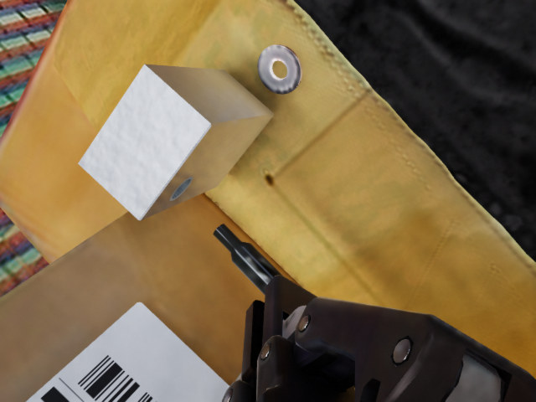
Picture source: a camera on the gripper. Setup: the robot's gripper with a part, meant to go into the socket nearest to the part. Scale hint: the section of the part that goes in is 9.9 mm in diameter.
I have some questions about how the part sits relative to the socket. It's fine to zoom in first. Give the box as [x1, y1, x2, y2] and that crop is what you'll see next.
[90, 140, 280, 330]
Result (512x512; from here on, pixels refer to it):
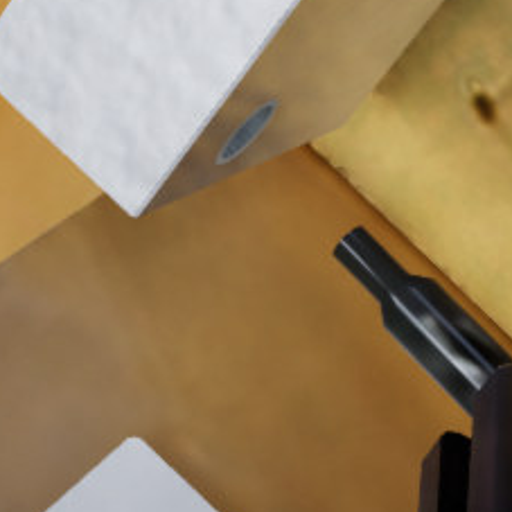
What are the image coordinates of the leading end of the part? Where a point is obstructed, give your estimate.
(347, 241)
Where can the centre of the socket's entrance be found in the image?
(247, 132)
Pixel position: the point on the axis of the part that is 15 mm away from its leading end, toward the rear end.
(419, 313)
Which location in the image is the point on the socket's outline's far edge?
(253, 137)
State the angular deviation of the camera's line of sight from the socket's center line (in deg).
77 degrees
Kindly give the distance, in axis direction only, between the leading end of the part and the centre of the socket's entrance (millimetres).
23 mm
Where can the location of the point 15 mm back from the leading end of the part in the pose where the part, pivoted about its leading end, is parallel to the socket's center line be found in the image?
(424, 311)
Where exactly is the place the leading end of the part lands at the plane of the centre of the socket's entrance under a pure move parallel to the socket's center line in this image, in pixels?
(230, 133)
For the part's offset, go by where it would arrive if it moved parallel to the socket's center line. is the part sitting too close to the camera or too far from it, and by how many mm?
too close to the camera, 7 mm
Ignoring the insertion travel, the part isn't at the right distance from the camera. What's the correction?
Move it farther from the camera.
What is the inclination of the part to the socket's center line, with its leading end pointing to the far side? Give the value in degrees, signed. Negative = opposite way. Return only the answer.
9
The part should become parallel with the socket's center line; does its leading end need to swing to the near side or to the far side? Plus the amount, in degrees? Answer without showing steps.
near side, 9 degrees
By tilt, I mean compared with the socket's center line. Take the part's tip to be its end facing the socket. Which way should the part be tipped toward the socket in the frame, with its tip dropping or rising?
dropping
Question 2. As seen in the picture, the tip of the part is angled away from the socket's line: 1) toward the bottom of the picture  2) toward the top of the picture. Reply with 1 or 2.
2
